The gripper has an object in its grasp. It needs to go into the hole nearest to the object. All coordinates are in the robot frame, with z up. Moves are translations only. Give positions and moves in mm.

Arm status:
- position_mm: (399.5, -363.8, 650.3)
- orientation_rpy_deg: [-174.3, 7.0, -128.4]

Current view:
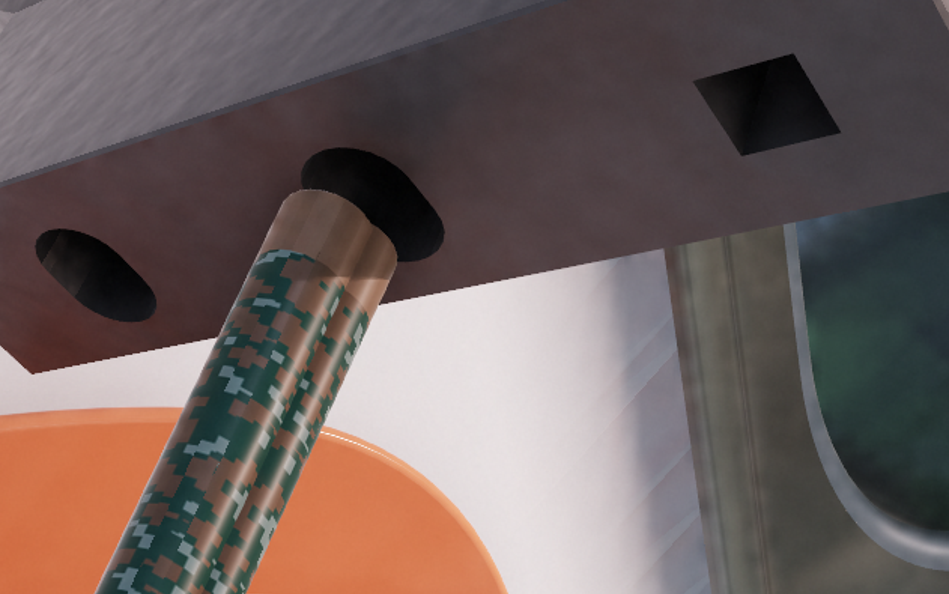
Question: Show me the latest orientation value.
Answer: [-174.3, 7.0, -128.4]
